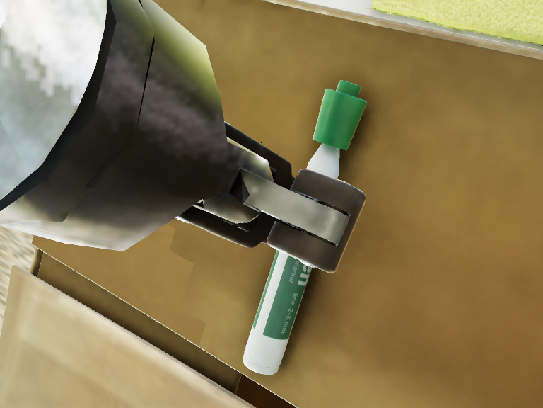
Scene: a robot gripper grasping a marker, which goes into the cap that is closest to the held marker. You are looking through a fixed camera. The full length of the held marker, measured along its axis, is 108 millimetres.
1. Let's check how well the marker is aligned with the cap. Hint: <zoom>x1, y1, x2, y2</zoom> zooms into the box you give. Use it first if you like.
<zoom>280, 100, 380, 200</zoom>
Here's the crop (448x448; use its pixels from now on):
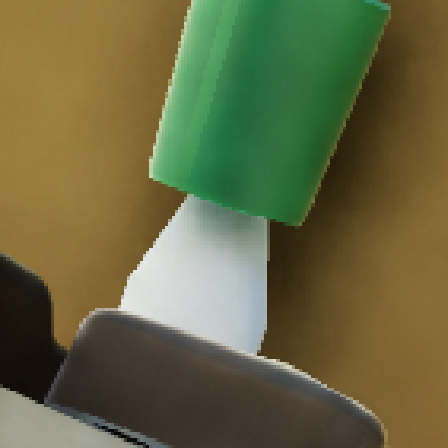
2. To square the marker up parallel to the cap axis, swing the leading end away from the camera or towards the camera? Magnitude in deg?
Away, 1°
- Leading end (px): [228, 205]
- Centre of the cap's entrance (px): [224, 200]
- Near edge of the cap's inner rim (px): [223, 204]
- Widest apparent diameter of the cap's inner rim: 146 px
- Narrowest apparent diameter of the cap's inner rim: 8 px
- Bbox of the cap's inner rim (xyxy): [155, 177, 294, 224]
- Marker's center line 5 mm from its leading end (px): [213, 253]
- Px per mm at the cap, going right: 10.1
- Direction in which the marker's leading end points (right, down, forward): [0.30, -0.94, -0.16]
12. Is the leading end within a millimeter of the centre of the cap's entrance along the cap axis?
Yes
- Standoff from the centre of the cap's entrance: 0.3 mm
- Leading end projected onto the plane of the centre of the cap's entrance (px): [229, 202]
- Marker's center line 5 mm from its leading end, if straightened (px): [212, 253]
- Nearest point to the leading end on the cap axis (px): [223, 203]
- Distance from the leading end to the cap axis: 0.5 mm
